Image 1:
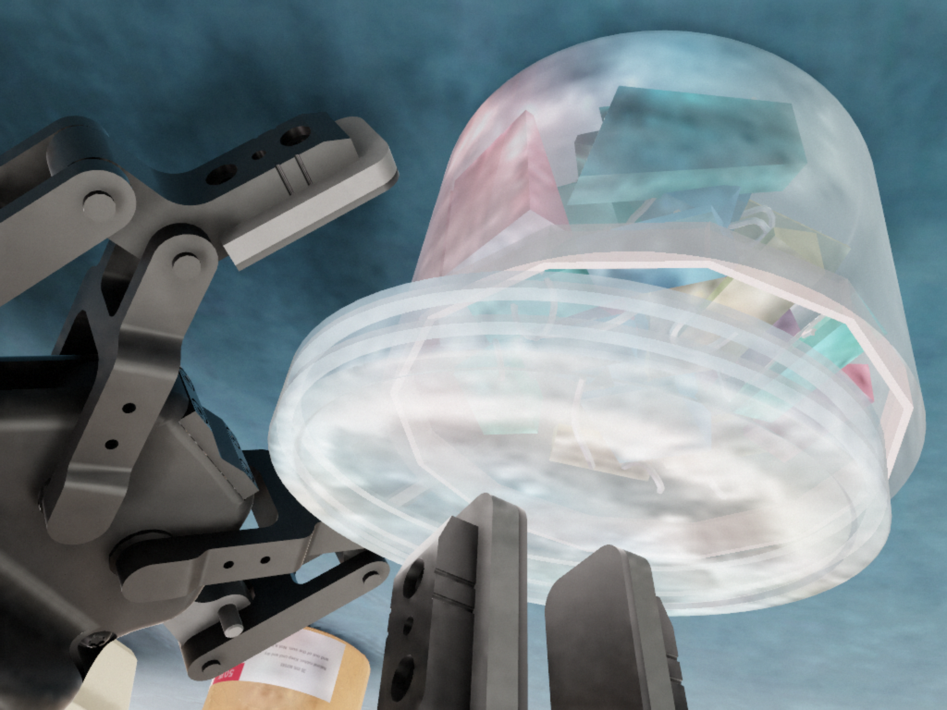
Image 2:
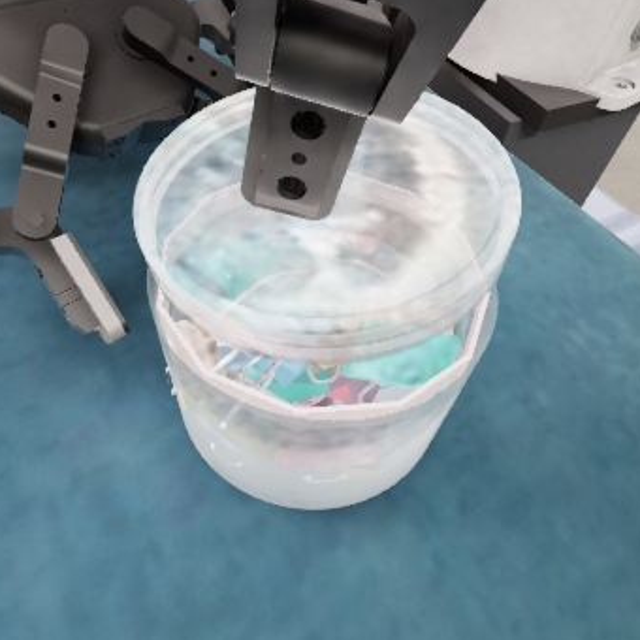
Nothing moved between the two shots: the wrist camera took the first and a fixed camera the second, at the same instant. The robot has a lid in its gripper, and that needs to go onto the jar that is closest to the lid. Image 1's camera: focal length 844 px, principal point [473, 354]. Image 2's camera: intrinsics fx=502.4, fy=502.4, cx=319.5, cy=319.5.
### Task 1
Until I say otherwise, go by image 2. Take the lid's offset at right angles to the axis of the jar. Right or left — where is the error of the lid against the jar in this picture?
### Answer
Left

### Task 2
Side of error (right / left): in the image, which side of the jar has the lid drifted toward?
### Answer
Left

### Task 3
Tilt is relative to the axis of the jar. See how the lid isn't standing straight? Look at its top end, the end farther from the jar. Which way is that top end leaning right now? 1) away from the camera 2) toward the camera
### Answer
2

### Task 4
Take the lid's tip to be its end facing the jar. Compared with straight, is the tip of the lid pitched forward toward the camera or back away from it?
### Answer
The tip is pitched back away from the camera.

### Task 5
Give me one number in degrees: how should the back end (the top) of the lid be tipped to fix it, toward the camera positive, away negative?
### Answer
-3.4°

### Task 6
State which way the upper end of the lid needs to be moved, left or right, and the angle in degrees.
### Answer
Right, 6.3 degrees

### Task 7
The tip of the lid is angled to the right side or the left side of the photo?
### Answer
It is angled to the right side.

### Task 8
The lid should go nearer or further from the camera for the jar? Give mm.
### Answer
Nearer, 13.3 mm.

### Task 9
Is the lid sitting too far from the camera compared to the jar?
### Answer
Yes
